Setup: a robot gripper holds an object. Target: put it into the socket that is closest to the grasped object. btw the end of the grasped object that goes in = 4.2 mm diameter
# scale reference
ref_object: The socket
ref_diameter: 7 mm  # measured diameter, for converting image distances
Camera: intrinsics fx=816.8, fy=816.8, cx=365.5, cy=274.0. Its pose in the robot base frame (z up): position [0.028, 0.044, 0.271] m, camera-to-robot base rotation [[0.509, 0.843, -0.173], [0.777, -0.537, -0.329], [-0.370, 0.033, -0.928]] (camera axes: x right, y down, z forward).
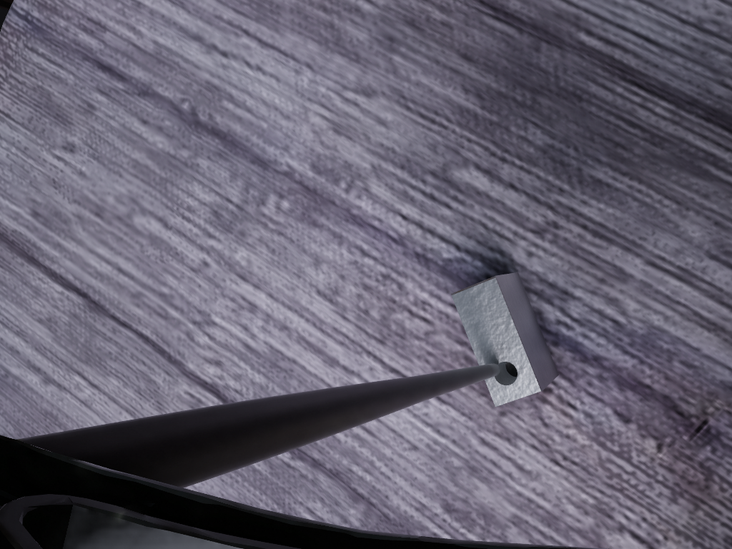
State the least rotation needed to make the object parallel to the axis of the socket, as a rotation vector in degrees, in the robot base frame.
[2, 4, 0]

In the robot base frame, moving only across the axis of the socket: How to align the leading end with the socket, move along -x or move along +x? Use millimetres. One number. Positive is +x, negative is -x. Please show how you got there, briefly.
Move right ≈ 3.2 mm, along [0.55, 0.84, 0.00]
Move down in the image ≈ 1.1 mm, along [0.84, -0.55, 0.00]
x: 3.2 × 0.55 + 1.1 × 0.84 = 2.7 mm
Answer: +2.7

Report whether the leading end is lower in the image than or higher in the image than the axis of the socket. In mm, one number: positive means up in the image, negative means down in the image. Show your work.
Leading end at (494, 369), socket at (505, 373)
Gap along the axis ≈ 0.8 mm
Pushed straight in, it lands at (495, 369)
Its miss has a component of 3.7 px up in the image
Scale that way ≈ 3.37 px/mm
Offset = 3.7 / 3.37 = 1.1 mm
Answer: +1.1

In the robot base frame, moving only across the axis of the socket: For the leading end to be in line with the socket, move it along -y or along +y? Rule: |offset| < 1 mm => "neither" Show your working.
Move right ≈ 3.2 mm, along [0.55, 0.84, 0.00]
Move down in the image ≈ 1.1 mm, along [0.84, -0.55, 0.00]
y: 3.2 × 0.84 + 1.1 × -0.55 = 2.1 mm
Answer: +y

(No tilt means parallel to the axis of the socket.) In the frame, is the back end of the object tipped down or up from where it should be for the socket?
up
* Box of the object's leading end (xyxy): [488, 363, 500, 376]
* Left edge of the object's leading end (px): (488, 369)
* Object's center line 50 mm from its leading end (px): (446, 381)
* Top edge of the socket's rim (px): (505, 361)
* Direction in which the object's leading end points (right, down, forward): [0.37, 0.05, 0.93]
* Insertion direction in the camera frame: [0.37, -0.03, 0.93]
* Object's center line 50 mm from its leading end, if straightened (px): (447, 399)
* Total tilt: 5°
